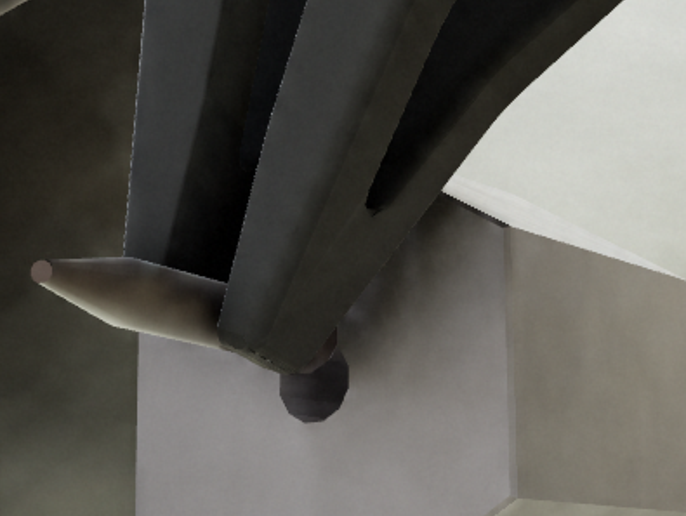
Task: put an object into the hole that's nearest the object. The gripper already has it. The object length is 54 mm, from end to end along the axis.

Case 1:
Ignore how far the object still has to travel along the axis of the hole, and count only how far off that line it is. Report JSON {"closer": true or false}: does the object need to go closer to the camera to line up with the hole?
{"closer": false}
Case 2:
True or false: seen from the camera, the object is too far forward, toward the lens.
True
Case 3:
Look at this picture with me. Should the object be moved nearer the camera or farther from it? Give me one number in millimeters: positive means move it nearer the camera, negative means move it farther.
-0.7 mm
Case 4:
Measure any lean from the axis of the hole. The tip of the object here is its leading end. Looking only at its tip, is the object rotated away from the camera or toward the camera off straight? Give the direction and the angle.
Away from the camera, 16°
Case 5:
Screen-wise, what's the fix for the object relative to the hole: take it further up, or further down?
Take it further down on the screen.
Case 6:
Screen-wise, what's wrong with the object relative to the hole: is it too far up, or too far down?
It's too far up on the screen.
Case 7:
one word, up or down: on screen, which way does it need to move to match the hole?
down
